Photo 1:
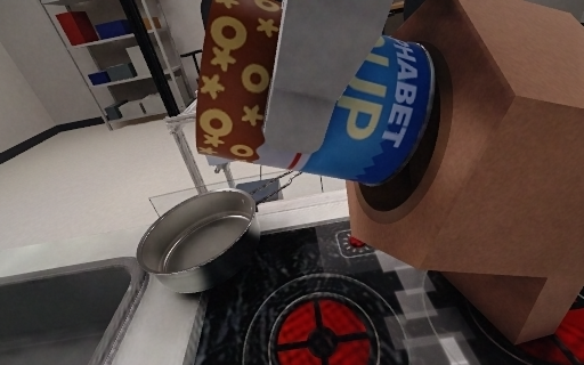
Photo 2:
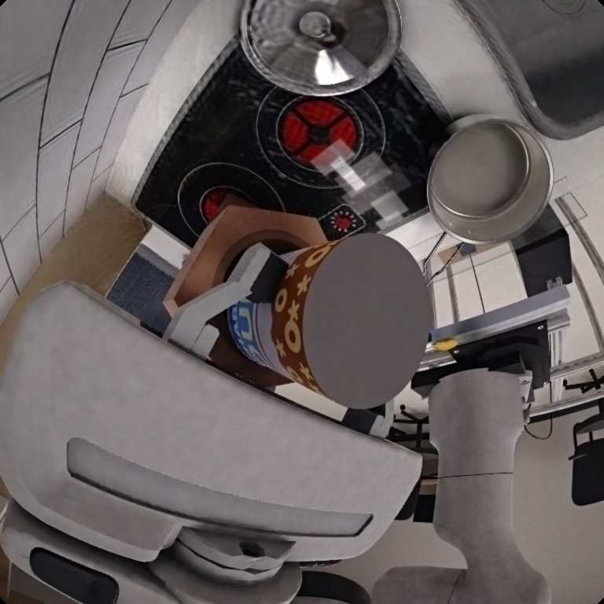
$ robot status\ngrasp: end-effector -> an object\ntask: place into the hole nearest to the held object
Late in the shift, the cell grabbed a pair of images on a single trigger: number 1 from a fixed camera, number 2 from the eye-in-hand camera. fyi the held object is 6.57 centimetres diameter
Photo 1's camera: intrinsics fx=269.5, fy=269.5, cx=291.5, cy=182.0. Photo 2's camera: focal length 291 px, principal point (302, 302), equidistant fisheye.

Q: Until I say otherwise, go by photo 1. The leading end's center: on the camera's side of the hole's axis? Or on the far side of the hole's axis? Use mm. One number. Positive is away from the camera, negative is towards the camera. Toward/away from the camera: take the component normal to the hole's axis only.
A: 2.5
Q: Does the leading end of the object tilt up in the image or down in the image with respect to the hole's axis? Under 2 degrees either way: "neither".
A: down
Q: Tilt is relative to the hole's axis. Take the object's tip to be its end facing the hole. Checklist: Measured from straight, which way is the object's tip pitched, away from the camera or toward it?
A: The tip is pitched 3° away from the camera.
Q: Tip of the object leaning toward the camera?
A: No
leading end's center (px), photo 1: (383, 118)
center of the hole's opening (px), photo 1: (387, 137)
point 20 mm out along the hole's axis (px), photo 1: (347, 131)
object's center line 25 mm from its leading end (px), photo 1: (335, 106)
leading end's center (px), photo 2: (281, 311)
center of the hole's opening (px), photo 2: (278, 297)
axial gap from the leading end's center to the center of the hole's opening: 2.6 mm
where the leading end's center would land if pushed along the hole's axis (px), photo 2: (279, 311)
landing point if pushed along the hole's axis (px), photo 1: (388, 119)
